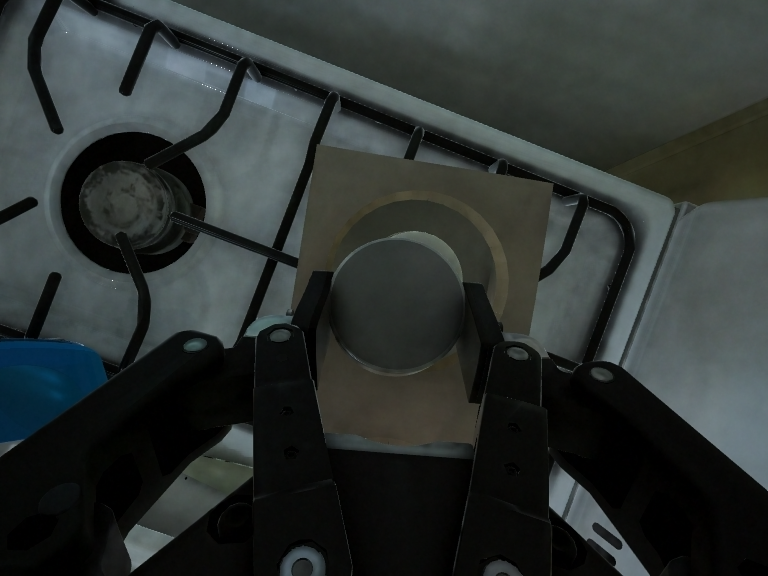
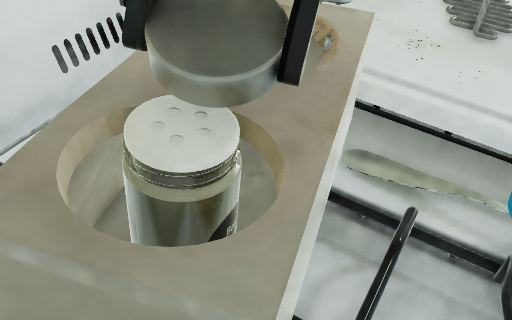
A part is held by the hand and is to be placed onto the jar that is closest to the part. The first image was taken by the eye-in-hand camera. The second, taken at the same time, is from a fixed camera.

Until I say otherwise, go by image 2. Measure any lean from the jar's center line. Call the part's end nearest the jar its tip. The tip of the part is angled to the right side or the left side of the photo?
It is angled to the right side.
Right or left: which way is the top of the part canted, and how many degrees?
Left, 4 degrees
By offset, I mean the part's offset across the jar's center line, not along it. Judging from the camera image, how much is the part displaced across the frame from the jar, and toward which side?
11.9 mm toward the right
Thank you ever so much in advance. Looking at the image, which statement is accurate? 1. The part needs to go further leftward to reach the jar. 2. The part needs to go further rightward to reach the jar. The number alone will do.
1
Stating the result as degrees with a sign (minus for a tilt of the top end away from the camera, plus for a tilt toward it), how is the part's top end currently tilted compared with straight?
+16°
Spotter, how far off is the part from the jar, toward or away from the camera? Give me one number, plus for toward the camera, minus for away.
-8.1 mm
